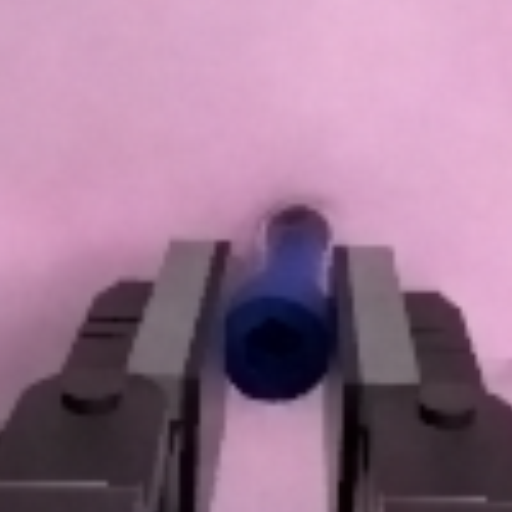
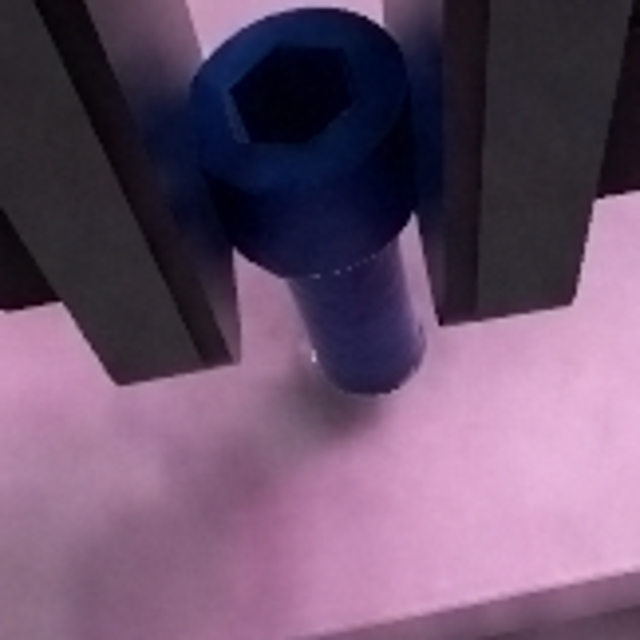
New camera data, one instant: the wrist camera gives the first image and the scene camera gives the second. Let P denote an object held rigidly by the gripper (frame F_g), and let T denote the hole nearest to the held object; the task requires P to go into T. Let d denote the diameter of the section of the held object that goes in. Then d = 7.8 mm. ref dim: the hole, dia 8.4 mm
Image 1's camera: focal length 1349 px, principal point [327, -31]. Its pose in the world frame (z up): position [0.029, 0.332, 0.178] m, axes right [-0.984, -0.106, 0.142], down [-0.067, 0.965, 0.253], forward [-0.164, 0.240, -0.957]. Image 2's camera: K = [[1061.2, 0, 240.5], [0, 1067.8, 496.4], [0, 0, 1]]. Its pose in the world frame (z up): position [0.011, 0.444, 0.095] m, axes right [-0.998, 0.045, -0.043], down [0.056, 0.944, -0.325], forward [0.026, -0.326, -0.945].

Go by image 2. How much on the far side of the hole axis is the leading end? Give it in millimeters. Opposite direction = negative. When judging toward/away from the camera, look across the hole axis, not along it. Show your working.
Image 2: leading end at [369, 350], hole at [368, 343]
Image 1: leading end at [295, 258], hole at [297, 237]
Let g be the gap along the axis, d the offset away from image 2's camera, and s the offset to the right in image 2
s ≈ 0.1 mm
In image 2 it looks -0.5 mm out along the axis: 0.46 g + 0.89 d = -0.5
In image 1 it looks 2.4 mm out along the axis: 0.45 g - 0.75 d + 0.48 s = 2.4
Solving: g = 2.3 mm, d = -1.8 mm
So: -1.8
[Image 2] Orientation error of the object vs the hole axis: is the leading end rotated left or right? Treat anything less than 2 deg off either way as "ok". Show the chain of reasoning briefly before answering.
Leading end at [369, 350]
20 mm back along its center line: [316, 177]
If it were straight, that would be at [394, 188]
The difference has a component of 79.4 px left
At about 17.51 px/mm, that's 79.4 / 17.51 = 4.5 mm
Its back end leans asin(4.5 / 20) = 13° that way, so its leading end points right
So: Right
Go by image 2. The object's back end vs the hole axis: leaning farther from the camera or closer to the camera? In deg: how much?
1 deg farther
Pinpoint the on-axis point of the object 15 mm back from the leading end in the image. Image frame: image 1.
[284, 306]
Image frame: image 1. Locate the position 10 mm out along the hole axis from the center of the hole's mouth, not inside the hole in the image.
[307, 274]
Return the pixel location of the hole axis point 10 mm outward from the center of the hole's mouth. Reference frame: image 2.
[378, 275]
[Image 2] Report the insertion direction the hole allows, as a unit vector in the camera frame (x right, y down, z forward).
[0.04, 0.32, 0.94]
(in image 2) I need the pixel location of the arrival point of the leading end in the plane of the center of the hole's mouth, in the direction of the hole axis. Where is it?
[366, 364]
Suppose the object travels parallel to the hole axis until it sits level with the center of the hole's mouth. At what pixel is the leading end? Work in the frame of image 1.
[293, 249]
